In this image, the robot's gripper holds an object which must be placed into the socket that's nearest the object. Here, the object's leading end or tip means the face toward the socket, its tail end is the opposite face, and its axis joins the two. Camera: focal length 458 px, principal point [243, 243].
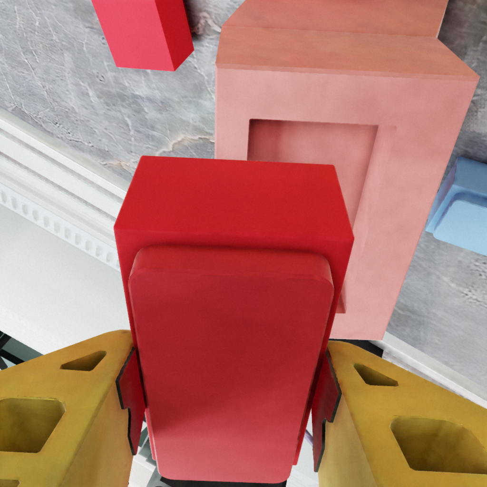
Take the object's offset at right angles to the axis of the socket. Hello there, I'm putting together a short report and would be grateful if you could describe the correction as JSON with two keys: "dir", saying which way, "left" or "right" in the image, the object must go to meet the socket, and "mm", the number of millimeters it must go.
{"dir": "right", "mm": 18.7}
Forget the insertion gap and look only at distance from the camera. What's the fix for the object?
Move it away from the camera.
